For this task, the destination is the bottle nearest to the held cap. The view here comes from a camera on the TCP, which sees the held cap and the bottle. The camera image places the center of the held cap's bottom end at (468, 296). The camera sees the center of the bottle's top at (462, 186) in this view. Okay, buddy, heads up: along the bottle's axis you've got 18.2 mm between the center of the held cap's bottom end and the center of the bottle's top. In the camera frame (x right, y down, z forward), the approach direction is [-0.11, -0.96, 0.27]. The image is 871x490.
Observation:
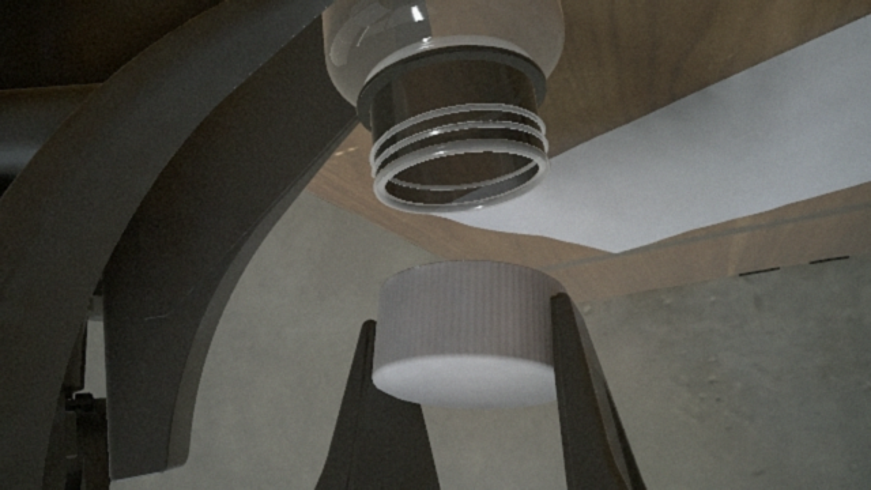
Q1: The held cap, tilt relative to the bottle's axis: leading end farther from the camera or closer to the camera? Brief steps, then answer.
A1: If it were straight, the held cap would be seen about 79° from end-on
It's seen about 68° from end-on
Its tail end leans 79 - 68 = 11° closer to the camera, so its leading end points farther from the camera
=> farther

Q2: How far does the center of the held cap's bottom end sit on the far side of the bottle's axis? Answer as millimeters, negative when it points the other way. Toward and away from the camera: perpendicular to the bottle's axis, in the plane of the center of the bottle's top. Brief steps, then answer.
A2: Leading end at (468, 296), bottle at (462, 186)
Gap along the axis ≈ 18.2 mm
Pushed straight on, it lands at (457, 209)
Its miss has a component of 22.2 px farther from the camera
Scale that way ≈ 1.74 px/mm
Offset = 22.2 / 1.74 = 12.8 mm
=> 12.8

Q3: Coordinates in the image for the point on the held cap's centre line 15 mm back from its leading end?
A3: (466, 371)

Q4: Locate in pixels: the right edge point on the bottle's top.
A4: (551, 175)

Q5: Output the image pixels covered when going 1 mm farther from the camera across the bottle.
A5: 1.9

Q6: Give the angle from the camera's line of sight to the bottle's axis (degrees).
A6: 69 degrees

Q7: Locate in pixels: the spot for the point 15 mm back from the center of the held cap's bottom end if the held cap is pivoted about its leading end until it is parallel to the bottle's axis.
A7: (477, 373)

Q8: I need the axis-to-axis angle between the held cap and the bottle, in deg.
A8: 14 degrees
